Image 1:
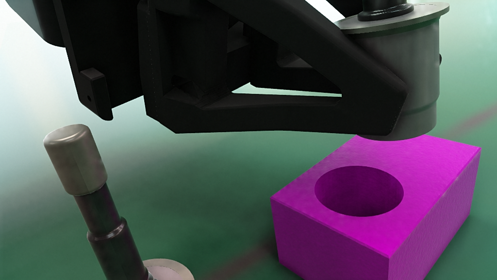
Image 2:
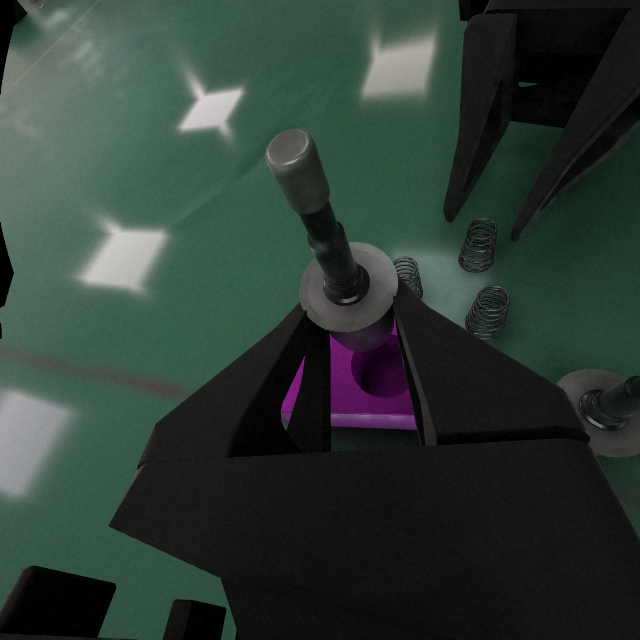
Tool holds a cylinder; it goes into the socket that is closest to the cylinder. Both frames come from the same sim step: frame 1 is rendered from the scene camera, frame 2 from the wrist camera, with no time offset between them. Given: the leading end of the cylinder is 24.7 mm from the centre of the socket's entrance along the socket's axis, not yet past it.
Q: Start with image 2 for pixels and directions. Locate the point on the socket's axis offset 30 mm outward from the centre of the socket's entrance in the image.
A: (375, 336)

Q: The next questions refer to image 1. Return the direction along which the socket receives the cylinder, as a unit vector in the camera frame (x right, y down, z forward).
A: [0.14, 0.88, 0.45]

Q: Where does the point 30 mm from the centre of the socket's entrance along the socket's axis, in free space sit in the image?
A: (357, 109)

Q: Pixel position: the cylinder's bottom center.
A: (392, 123)

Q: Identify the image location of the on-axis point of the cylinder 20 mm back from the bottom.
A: (387, 60)

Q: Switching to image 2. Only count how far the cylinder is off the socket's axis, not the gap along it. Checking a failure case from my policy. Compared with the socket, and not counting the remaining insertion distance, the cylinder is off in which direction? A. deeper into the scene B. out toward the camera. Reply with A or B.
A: A

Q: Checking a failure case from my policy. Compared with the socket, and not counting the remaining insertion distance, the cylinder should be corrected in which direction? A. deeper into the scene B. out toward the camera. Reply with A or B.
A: B

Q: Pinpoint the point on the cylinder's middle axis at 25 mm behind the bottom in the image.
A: (351, 295)

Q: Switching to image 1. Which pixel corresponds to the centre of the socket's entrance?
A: (357, 188)

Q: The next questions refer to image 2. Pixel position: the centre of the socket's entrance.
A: (384, 364)

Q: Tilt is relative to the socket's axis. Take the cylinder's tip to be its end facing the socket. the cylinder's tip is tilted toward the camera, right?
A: no

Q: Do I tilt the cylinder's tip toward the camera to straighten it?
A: Yes.

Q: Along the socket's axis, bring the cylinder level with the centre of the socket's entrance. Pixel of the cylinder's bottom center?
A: (371, 346)

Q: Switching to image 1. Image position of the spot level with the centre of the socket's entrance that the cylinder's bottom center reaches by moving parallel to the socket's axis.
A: (388, 188)

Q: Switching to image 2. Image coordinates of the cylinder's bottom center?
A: (362, 322)

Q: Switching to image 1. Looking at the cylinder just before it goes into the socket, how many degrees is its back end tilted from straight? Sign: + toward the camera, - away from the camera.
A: -2°

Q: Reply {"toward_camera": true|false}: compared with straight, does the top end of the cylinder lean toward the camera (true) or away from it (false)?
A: {"toward_camera": false}
